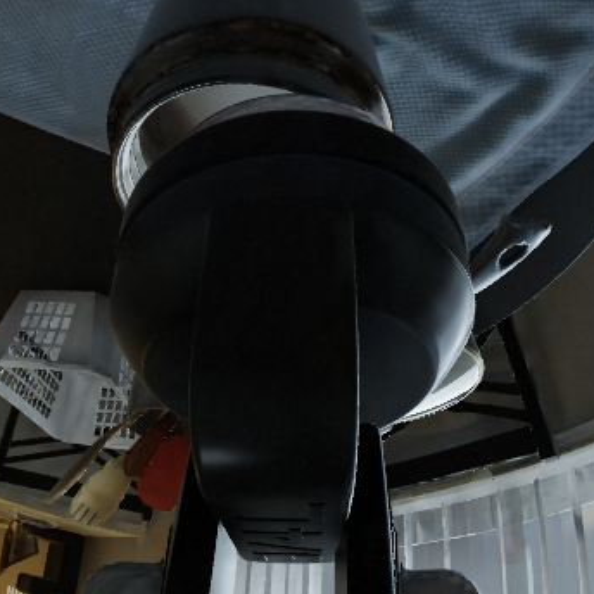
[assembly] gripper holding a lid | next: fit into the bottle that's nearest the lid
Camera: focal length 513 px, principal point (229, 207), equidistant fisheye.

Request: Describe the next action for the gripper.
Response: Swing the lid's tail end 8 degrees further from the camera, pivoting on its leading end. Shift the lid 12 mm to the left and 1 mm further from the camera. Then slide it straight in.
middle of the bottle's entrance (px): (245, 195)
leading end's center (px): (291, 210)
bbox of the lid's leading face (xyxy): [162, 94, 420, 295]
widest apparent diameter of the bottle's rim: 259 px
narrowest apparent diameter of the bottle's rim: 184 px
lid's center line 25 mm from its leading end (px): (291, 282)
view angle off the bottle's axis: 46 degrees
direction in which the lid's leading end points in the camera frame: [0.09, -0.63, 0.77]
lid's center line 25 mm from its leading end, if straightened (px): (291, 291)
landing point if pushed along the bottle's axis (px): (291, 194)
